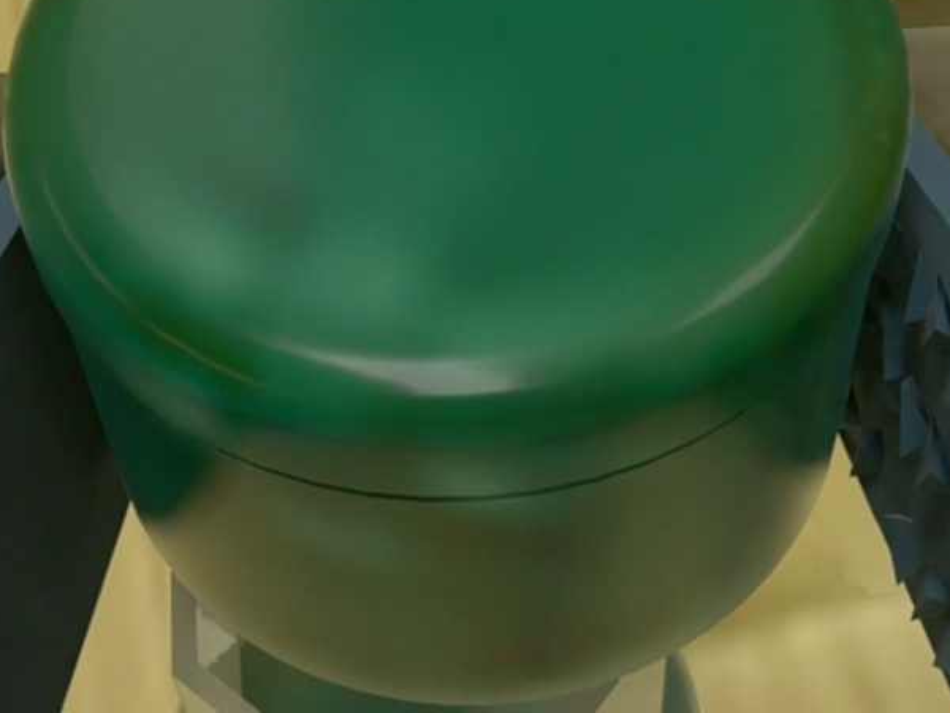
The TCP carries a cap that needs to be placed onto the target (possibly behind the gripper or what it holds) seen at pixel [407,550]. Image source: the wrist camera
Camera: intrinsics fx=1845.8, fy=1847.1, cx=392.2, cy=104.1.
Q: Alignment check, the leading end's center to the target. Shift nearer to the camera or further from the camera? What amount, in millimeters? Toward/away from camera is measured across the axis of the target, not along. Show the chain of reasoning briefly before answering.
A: Leading end at x=471, y=361, target at x=407, y=550
Gap along the axis ≈ 19.0 mm
Pushed straight on, it lands at x=483, y=552
Its miss has a component of 9.7 px nearer to the camera
Scale that way ≈ 16.39 px/mm
Offset = 9.7 / 16.39 = 0.6 mm
=> 0.6 mm further
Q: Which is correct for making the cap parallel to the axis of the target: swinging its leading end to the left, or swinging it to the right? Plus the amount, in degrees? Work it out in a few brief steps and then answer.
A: Leading end at x=471, y=361
20 mm back along its center line: x=452, y=80
If it were straight, that would be at x=452, y=79
The difference has a component of 0.8 px to the left
At about 25.26 px/mm, that's 0.8 / 25.26 = 0.0 mm
Its top leans asin(0.0 / 20) = 0° that way
=> 0°
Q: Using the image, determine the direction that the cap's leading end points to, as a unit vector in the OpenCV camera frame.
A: [0.07, 0.66, 0.75]
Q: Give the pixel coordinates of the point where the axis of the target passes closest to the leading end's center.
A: x=383, y=359
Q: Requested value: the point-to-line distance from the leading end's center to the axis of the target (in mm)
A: 4.2
